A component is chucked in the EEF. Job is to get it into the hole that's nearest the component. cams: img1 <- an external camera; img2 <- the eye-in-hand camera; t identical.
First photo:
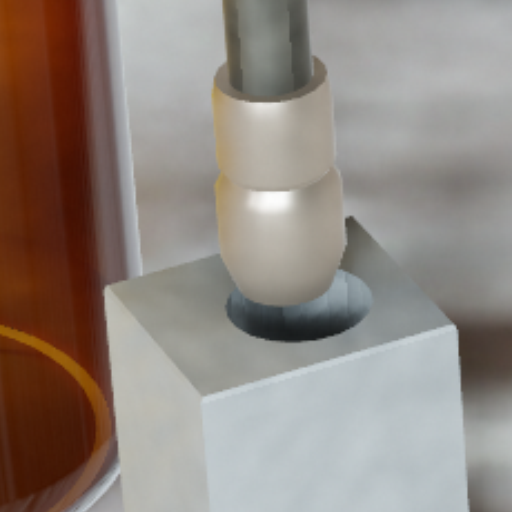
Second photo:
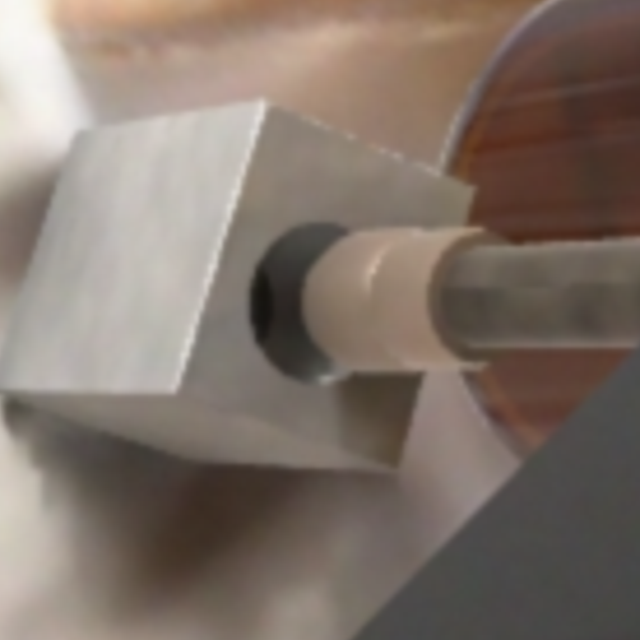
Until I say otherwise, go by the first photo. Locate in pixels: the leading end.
(286,290)
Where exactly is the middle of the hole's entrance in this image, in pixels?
(299,303)
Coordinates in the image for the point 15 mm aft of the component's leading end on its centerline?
(277,165)
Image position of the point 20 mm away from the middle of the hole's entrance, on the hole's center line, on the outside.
(286,137)
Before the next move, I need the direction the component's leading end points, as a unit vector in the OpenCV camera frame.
[0.08, 0.87, 0.49]
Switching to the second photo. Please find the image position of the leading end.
(340,302)
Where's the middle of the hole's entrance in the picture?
(319,302)
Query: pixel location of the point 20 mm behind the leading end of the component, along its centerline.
(448,298)
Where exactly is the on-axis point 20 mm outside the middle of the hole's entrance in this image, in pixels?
(426,297)
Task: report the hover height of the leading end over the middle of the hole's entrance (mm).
0.9
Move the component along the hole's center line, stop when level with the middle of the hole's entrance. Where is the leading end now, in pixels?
(336,302)
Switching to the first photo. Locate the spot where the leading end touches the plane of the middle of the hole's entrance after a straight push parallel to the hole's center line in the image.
(286,297)
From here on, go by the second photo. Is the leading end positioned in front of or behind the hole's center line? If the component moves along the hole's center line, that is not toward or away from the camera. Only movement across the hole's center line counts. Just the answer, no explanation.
Behind
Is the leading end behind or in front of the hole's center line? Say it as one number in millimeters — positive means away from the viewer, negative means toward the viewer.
1.9
